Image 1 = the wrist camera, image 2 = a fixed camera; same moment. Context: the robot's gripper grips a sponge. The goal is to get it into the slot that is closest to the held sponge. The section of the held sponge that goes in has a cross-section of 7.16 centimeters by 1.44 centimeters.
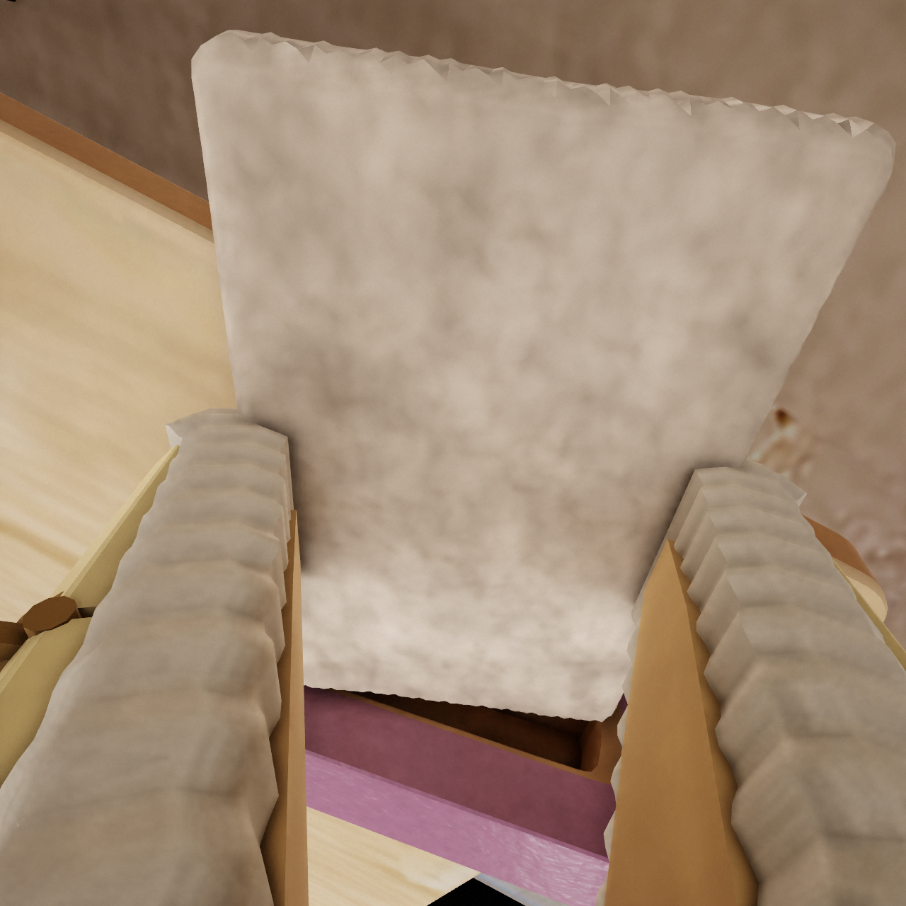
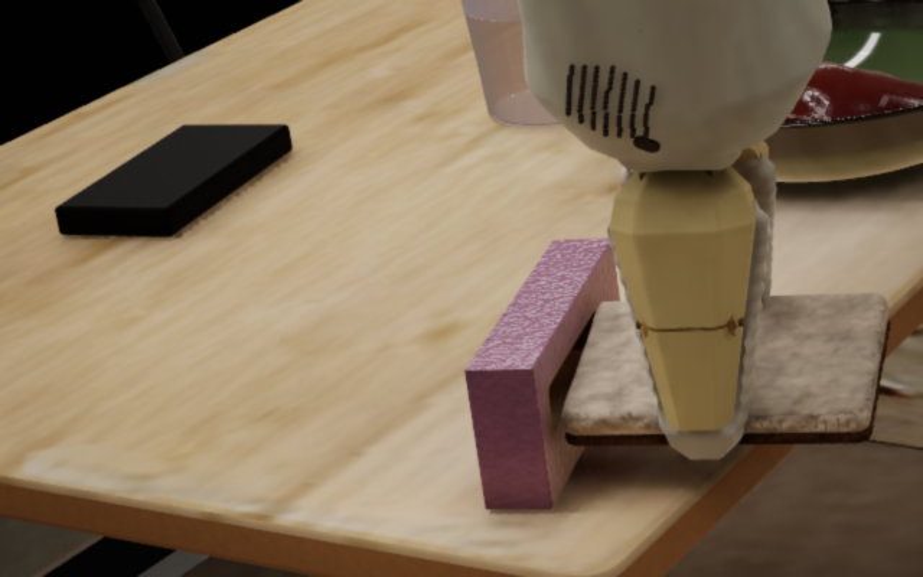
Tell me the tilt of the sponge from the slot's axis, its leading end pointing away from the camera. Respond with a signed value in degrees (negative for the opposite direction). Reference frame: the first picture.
0
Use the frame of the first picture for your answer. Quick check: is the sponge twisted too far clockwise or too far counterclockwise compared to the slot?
counterclockwise
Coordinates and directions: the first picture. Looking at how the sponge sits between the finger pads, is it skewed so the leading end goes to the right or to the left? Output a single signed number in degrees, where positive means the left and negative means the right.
0
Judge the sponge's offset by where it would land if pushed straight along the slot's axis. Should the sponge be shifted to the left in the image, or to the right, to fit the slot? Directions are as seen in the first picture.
It should be shifted to the left.
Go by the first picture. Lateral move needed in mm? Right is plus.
-2.4 mm
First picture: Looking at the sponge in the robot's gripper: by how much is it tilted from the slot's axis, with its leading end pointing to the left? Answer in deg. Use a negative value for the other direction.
-1
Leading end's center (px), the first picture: [445, 678]
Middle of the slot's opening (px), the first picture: [433, 682]
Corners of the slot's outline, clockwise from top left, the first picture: [299, 606], [601, 700], [601, 777], [261, 663]
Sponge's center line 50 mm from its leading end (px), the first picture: [475, 498]
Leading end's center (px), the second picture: [579, 371]
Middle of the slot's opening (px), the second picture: [575, 367]
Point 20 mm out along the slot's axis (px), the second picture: [630, 366]
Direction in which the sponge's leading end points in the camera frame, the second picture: [-0.95, 0.03, 0.30]
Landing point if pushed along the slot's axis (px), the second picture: [574, 371]
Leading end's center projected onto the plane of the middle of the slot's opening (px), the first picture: [444, 683]
